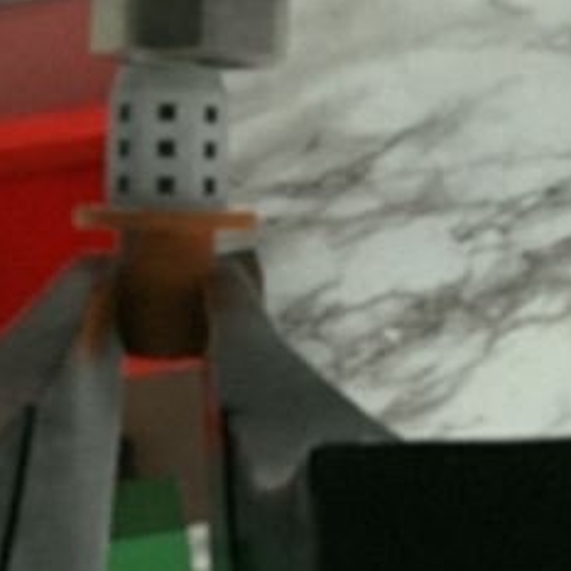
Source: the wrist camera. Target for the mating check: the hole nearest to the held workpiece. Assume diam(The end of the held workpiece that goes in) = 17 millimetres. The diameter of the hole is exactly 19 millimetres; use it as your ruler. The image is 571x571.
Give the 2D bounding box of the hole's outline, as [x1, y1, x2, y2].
[121, 57, 257, 69]
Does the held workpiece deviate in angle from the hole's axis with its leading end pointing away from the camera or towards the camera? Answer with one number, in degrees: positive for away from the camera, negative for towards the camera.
3
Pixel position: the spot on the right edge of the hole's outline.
[258, 66]
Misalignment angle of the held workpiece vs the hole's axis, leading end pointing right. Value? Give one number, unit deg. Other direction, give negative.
-1
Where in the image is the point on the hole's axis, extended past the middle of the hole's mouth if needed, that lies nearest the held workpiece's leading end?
[189, 66]
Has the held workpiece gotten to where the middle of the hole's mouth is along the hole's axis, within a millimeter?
Yes
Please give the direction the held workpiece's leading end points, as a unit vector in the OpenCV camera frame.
[0.02, -1.00, 0.05]
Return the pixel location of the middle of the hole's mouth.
[189, 63]
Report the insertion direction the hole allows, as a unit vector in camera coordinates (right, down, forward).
[0.04, -1.00, -0.01]
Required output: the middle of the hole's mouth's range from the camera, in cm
13.9 cm
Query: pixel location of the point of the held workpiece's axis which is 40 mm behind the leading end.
[164, 343]
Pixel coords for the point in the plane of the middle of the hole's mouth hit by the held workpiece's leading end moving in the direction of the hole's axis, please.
[170, 66]
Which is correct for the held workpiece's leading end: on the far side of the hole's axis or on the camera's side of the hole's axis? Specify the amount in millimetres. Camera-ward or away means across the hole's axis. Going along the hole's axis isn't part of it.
Can't tell exactly from this view: somewhere between 3.0 mm to the camera's side and 15.0 mm to the far side. I'd look again from closer, or from another side.
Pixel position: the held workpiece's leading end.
[170, 69]
